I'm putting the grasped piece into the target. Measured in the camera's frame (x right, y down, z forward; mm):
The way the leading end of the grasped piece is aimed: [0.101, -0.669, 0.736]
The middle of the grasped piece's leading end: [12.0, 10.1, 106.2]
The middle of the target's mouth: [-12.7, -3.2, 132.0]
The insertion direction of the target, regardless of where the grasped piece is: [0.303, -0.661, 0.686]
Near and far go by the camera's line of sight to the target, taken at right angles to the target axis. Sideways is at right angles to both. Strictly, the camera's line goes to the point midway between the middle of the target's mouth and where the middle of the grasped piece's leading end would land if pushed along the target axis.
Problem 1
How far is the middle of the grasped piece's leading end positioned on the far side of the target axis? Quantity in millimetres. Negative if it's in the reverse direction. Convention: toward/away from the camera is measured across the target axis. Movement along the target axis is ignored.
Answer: -17.2

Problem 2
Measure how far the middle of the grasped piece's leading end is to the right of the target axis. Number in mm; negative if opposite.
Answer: 28.3

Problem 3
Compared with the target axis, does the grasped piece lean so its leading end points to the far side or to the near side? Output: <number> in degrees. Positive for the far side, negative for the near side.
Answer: 5

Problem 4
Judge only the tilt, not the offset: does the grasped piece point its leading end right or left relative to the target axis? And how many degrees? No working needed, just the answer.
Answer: 11° left
